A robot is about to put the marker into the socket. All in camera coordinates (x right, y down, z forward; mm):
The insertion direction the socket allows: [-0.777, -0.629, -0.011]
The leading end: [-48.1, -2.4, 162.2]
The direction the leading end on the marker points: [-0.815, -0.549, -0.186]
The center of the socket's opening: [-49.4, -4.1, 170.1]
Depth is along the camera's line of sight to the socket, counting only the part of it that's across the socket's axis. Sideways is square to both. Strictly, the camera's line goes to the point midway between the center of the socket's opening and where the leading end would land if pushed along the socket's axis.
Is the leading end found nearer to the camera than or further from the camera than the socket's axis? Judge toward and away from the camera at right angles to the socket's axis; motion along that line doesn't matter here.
nearer
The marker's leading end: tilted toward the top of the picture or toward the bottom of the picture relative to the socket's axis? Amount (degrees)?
7° down
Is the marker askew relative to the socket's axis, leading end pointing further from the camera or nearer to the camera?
nearer
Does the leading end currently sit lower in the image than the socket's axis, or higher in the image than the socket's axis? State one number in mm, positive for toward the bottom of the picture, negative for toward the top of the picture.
2
